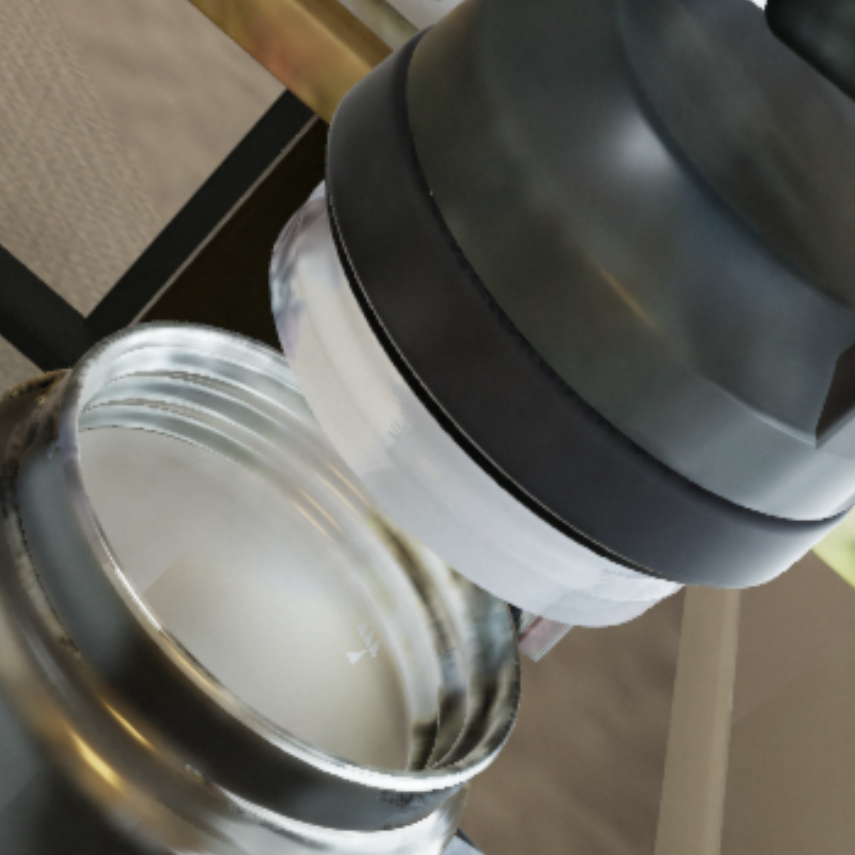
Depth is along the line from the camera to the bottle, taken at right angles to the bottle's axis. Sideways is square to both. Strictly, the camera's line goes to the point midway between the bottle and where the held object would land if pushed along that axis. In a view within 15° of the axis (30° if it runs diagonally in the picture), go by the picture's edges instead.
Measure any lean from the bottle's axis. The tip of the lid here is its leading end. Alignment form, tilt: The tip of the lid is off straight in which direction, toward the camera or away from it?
The tip is off straight by 2° away from the camera.

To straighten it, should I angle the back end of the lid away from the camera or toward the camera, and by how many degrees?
Away from the camera, 2 degrees

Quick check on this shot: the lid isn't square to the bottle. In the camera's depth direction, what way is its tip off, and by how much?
Away from the camera, 2°

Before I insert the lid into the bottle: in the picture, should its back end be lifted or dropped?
Lifted

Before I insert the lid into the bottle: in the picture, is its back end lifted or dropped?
Dropped

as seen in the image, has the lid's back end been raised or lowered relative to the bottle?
it's been lowered.

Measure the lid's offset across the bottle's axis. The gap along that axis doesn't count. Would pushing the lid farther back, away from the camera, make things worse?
Yes

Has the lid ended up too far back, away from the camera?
Yes
